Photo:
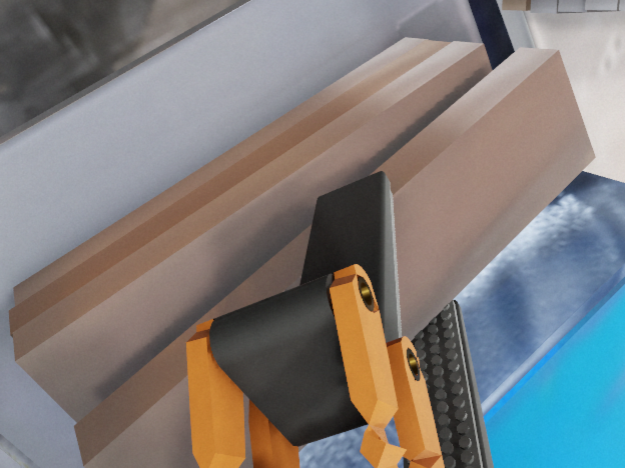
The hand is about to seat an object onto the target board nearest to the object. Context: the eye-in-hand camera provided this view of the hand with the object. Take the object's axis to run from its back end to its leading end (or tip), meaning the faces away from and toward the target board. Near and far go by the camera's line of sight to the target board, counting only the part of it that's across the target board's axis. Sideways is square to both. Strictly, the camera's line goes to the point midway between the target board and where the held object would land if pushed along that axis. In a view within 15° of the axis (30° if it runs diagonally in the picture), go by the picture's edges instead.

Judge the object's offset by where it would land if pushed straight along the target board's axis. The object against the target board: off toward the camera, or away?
away
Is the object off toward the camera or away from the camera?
away from the camera
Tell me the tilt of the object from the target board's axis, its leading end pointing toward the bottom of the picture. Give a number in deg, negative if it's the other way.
1
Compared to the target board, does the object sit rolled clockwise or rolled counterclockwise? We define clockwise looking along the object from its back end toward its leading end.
counterclockwise
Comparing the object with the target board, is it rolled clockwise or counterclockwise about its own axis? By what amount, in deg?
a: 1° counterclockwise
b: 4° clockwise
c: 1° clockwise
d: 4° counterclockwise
d
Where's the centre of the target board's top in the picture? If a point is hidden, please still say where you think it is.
(315,232)
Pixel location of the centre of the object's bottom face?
(363,260)
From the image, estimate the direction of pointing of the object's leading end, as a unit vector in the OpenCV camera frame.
[-0.54, -0.22, 0.81]
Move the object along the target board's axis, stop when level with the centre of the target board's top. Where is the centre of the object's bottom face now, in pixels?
(339,243)
